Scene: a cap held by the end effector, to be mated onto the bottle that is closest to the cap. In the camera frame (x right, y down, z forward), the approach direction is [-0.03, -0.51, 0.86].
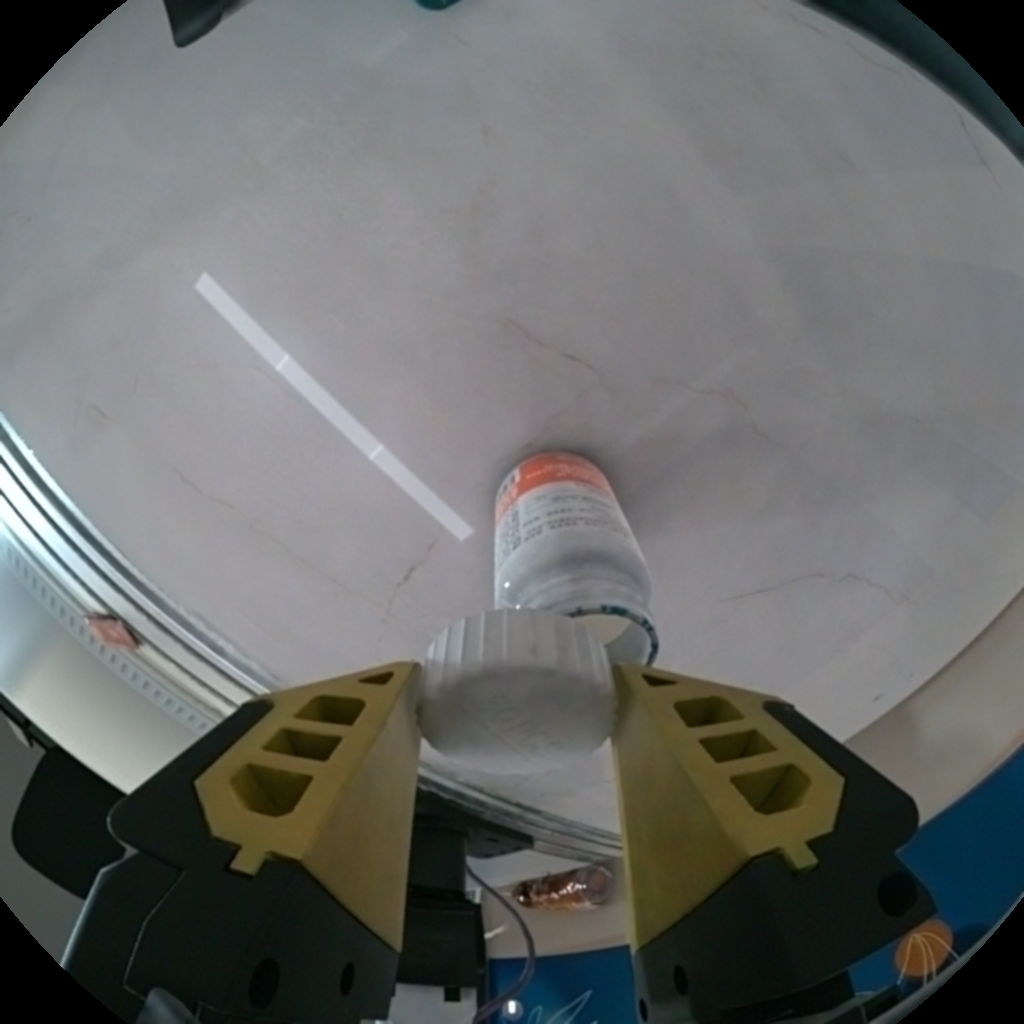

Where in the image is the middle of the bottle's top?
(587, 662)
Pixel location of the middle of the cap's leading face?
(516, 675)
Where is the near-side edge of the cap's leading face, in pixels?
(502, 606)
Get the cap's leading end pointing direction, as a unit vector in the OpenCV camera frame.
[-0.01, -0.47, 0.88]
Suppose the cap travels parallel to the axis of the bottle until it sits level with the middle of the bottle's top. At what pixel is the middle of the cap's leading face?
(515, 661)
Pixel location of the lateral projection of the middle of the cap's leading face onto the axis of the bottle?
(590, 675)
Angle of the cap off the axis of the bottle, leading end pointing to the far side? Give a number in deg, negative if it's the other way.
2
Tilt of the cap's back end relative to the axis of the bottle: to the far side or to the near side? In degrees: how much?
near side, 2°
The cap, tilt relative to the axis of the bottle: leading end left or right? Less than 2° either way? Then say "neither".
neither
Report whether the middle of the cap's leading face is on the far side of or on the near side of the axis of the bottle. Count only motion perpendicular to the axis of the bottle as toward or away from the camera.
near side
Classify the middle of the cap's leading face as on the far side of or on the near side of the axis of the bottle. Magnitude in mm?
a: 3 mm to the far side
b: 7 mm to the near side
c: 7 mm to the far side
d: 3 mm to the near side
d
